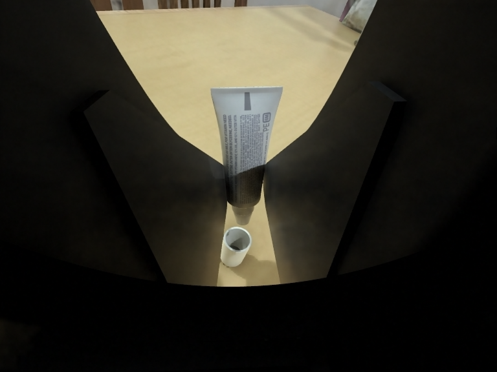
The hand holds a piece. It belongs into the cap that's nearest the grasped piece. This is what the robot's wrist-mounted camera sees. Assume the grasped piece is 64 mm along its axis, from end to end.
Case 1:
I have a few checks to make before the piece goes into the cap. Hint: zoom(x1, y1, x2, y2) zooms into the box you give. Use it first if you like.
zoom(190, 180, 290, 280)
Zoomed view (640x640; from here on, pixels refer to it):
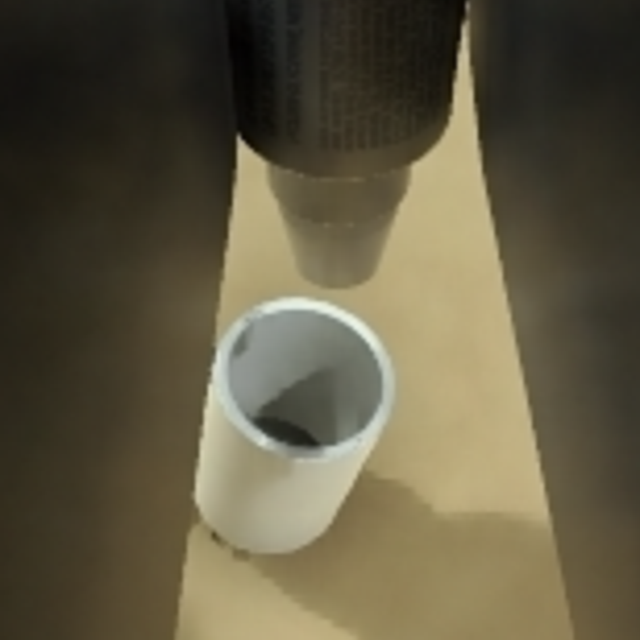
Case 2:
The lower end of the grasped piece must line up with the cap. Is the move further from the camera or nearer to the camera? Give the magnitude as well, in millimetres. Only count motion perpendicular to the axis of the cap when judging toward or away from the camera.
2.4 mm nearer
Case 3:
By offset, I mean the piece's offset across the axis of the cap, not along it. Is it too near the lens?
No
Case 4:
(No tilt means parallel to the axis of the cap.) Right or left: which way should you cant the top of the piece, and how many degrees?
Right, 13 degrees
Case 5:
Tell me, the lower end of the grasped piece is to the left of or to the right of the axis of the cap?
left
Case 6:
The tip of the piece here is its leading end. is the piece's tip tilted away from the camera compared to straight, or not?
no
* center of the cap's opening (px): [305, 376]
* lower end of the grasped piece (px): [336, 262]
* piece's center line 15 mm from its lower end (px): [341, 114]
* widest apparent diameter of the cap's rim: 157 px
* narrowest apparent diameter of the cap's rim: 134 px
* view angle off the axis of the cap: 33°
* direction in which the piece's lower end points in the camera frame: [-0.04, 0.79, 0.61]
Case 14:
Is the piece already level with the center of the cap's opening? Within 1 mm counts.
no
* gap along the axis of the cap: 12.7 mm
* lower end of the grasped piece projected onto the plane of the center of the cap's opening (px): [303, 349]
